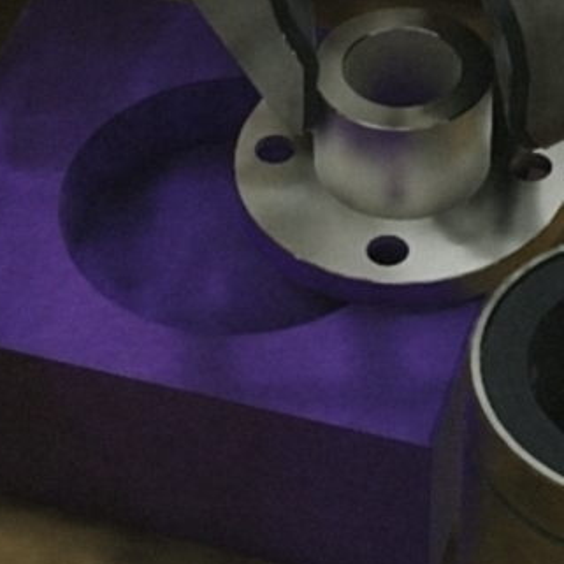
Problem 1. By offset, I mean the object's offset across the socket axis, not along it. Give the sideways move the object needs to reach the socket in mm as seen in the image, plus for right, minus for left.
-27 mm

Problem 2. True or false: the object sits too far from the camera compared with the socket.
True

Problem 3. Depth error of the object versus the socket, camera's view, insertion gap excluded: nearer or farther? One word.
farther

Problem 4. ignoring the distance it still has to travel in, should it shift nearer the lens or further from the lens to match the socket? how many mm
nearer the lens, 1 mm
